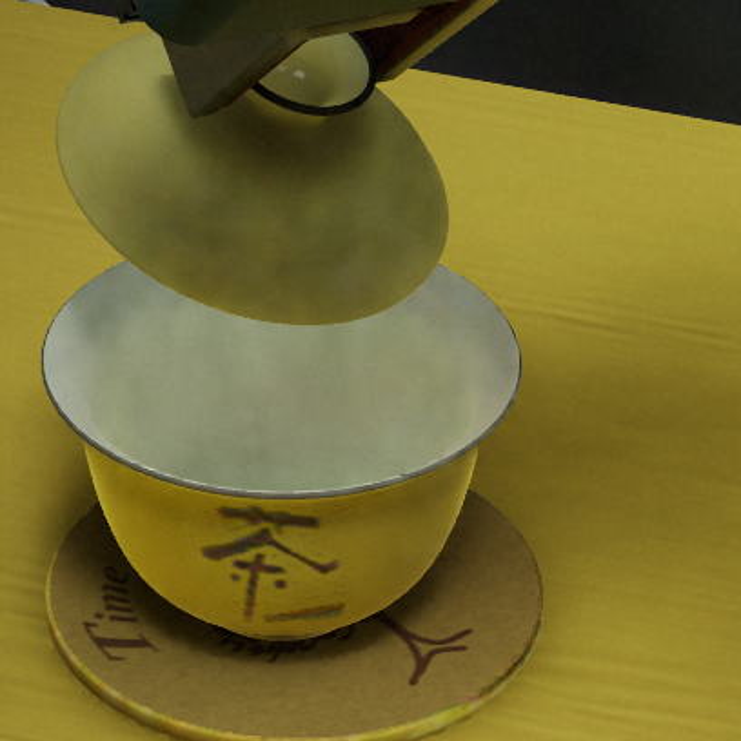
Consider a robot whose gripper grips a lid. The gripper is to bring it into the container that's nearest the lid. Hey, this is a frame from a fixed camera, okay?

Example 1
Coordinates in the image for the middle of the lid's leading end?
(253, 176)
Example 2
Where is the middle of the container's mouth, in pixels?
(282, 356)
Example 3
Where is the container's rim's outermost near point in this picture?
(282, 490)
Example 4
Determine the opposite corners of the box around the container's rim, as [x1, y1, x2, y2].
[52, 234, 511, 488]
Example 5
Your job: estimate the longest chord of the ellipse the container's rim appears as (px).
459
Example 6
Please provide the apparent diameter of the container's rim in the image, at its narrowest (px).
254
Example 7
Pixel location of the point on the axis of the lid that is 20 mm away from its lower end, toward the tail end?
(284, 100)
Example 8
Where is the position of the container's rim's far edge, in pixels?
(282, 234)
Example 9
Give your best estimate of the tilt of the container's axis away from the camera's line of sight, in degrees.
56
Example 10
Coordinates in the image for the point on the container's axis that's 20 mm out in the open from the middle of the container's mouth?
(283, 267)
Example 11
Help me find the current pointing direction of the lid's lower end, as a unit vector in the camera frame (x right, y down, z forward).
[-0.36, 0.63, 0.69]
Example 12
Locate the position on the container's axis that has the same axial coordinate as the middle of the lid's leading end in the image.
(284, 185)
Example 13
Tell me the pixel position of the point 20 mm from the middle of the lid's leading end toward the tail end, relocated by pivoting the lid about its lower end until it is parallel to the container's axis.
(253, 81)
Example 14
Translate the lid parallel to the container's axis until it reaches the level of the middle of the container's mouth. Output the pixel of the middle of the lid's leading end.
(253, 347)
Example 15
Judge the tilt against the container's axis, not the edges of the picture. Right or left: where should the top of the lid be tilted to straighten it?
left
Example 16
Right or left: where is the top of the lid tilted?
right
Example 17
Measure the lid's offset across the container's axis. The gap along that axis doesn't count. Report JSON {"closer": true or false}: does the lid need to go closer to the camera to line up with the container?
{"closer": true}
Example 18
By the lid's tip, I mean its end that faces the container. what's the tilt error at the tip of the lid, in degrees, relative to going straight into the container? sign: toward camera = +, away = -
-12°
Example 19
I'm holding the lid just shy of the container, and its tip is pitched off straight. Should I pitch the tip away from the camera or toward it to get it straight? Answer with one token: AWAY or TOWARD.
TOWARD
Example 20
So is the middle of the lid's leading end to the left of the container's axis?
Yes
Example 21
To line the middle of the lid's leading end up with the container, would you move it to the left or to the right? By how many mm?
6 mm right
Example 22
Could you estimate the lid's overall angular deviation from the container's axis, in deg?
20
